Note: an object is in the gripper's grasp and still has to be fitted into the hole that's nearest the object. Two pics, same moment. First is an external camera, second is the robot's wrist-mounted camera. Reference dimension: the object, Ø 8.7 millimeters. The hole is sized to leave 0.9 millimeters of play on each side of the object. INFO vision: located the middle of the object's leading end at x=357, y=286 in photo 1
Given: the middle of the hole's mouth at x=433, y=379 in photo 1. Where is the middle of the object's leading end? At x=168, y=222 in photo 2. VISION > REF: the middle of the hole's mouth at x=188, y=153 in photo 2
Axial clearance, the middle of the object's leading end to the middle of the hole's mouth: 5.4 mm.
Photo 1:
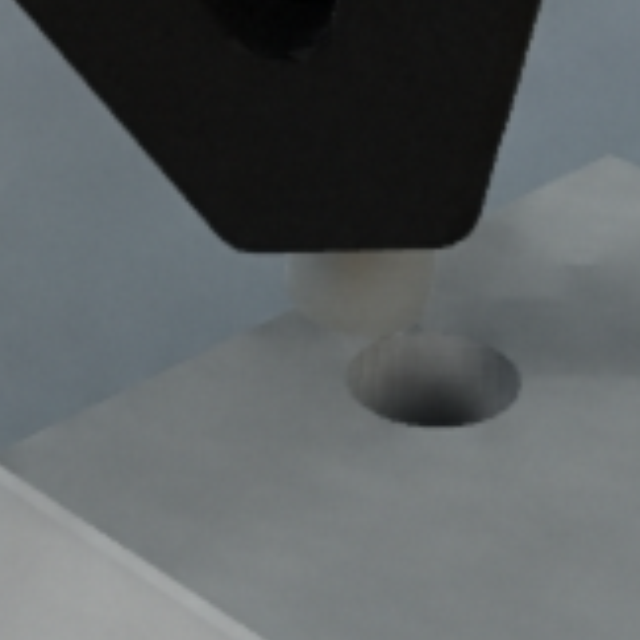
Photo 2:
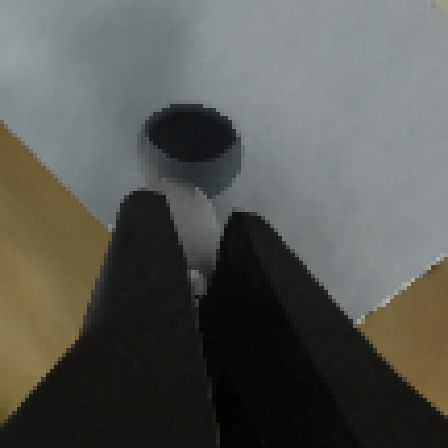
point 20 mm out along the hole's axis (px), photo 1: x=448, y=76
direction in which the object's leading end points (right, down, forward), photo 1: [-0.18, 0.80, 0.57]
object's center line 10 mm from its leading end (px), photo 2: x=184, y=263
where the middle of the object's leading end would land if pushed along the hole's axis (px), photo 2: x=171, y=196
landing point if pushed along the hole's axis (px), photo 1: x=354, y=364
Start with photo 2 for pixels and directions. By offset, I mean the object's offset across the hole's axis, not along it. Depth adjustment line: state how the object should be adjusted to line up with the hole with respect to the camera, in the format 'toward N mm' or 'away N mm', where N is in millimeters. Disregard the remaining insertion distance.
toward 5 mm
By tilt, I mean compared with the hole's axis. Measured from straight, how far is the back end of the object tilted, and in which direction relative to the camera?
8°, toward the camera
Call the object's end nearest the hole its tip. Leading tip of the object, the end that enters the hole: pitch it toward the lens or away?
Toward the lens
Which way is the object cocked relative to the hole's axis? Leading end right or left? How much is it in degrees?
left, 11°
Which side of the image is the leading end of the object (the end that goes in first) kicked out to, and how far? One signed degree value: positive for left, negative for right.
11°
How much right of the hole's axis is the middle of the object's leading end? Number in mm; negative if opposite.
-1
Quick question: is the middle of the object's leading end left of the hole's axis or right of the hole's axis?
left
